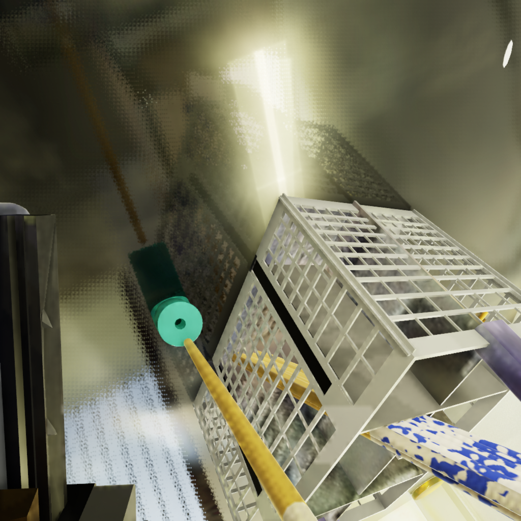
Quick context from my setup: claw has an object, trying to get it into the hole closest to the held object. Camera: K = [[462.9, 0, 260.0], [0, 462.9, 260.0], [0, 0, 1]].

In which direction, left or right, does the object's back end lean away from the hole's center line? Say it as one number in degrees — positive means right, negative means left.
4
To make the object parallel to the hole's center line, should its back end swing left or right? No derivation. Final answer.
Left
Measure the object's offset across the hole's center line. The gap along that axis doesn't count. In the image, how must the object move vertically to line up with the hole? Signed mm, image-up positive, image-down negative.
+9 mm
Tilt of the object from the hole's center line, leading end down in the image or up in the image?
Up
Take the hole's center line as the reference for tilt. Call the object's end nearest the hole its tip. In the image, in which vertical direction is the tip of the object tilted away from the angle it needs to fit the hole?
Up
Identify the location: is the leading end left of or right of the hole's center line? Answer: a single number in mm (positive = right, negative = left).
4
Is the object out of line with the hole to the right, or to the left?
right
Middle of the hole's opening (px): [180, 323]
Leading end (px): [187, 341]
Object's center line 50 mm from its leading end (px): [208, 374]
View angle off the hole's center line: 9 deg
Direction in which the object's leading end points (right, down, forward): [-0.33, -0.12, 0.94]
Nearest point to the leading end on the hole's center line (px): [181, 324]
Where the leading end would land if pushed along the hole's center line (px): [186, 340]
